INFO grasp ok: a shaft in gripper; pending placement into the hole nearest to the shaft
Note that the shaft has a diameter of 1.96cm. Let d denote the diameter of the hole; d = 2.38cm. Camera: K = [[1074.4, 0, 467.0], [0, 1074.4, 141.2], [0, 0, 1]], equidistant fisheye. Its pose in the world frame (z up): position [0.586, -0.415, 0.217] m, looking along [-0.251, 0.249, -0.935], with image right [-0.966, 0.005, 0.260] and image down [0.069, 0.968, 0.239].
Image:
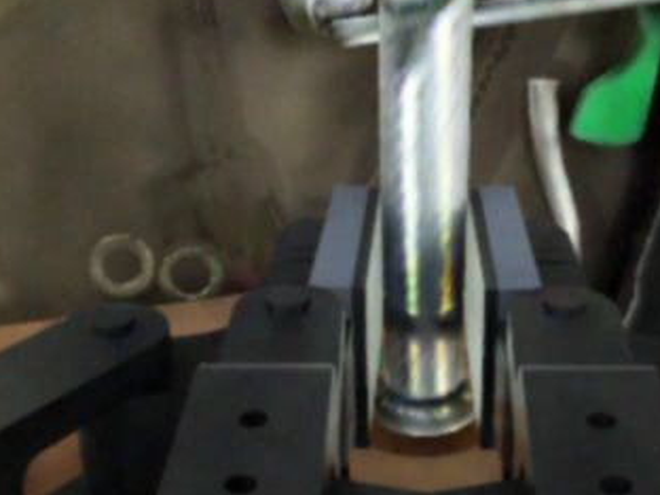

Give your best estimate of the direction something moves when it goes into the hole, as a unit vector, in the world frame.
[0.00, 1.00, 0.00]
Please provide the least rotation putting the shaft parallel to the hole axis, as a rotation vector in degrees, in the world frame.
[13, 0, -2]
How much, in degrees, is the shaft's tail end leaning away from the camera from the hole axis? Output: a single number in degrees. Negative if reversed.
-13
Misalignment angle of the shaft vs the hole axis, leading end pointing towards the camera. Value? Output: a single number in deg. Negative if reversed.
-13
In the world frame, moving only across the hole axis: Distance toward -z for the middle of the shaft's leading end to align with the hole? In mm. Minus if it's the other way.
-0.3
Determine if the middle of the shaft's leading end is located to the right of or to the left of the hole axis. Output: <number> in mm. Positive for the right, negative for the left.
-0.1
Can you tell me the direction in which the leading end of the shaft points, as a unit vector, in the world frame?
[-0.03, 0.97, -0.23]
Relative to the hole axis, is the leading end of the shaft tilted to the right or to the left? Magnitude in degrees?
left, 1°
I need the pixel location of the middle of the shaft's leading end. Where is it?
[423, 397]
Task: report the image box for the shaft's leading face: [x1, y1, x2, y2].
[362, 359, 484, 440]
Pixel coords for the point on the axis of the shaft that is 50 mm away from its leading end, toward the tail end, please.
[424, 113]
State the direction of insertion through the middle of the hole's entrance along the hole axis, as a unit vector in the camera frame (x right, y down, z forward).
[0.00, 0.97, 0.25]
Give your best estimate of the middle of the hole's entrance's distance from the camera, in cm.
17.3 cm
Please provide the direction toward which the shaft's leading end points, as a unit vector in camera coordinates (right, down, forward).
[-0.03, 0.89, 0.46]
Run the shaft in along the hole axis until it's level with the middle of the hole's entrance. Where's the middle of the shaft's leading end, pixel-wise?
[423, 418]
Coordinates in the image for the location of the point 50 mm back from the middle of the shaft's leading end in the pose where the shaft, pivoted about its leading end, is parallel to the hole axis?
[416, 87]
